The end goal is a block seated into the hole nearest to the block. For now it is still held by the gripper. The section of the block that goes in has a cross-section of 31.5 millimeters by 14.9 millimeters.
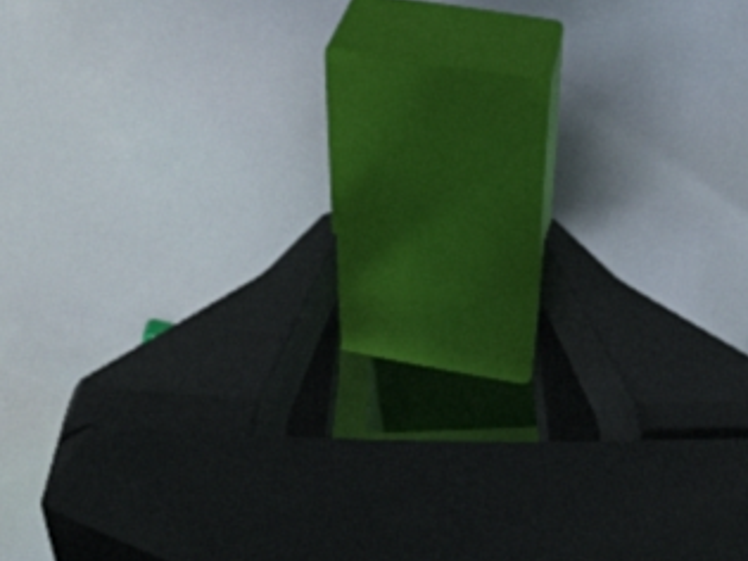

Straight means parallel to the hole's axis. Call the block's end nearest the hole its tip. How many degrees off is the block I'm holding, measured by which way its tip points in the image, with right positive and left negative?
-6.4°

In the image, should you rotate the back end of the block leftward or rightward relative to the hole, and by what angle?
Leftward, 6.4°

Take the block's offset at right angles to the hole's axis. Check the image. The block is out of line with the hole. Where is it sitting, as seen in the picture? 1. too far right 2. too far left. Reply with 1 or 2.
2

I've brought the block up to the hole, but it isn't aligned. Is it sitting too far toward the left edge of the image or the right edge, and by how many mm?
The left edge, 4.1 mm

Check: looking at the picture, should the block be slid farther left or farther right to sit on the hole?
Farther right

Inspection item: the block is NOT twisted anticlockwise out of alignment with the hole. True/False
True

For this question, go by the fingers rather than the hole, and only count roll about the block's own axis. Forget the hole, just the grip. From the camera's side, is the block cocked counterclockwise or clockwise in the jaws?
clockwise

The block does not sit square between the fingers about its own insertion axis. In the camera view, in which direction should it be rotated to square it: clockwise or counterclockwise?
Counterclockwise

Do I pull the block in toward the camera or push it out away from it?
Push it out away from the camera, 9.2 mm.
